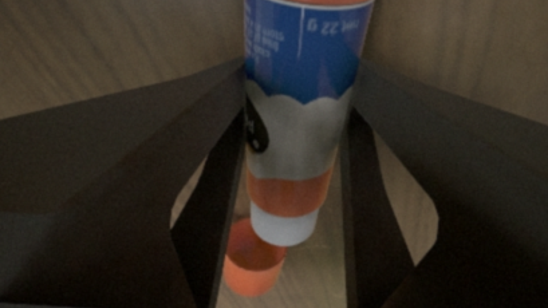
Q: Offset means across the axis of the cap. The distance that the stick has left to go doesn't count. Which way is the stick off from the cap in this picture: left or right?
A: right
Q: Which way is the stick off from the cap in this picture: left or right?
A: right
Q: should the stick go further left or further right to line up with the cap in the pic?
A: further left
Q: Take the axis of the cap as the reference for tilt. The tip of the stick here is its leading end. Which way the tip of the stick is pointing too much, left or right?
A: It points too much to the right.
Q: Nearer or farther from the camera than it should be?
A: nearer
